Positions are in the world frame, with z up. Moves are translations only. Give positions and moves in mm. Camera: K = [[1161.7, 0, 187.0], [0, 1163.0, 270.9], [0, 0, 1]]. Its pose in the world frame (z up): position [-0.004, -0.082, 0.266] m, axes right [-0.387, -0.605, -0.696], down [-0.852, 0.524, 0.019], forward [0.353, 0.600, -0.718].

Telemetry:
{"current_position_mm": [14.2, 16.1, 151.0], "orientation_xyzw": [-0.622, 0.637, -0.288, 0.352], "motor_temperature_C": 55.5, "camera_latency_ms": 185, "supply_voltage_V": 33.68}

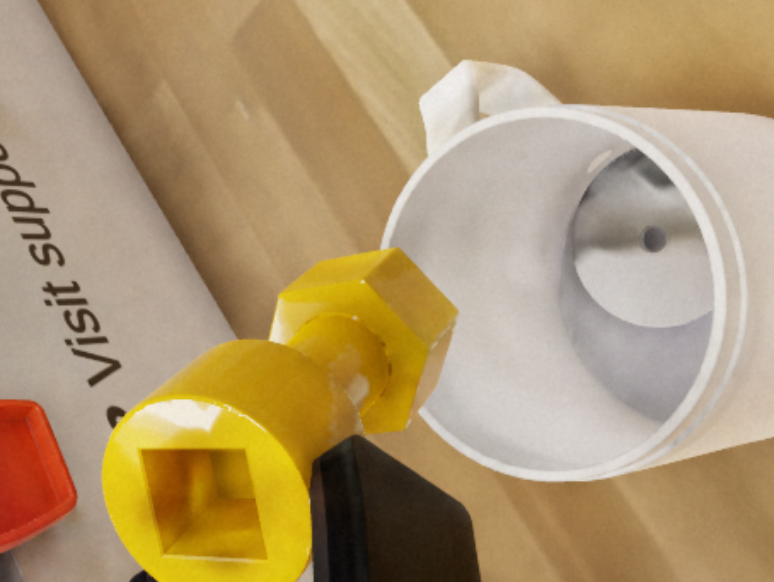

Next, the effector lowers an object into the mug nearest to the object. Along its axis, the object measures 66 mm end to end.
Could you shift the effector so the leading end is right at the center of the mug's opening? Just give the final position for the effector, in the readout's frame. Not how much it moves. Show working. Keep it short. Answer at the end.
Now at [14.2, 16.1, 151.0]
Move by [-5.4, -17.5, -19.6]
x: 14.2 - 5.4 = 8.8
y: 16.1 - 17.5 = -1.4
z: 151.0 - 19.6 = 131.4
=> [8.8, -1.4, 131.4]
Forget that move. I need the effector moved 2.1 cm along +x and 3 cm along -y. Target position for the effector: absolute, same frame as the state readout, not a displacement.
[35.2, -13.9, 151.0]
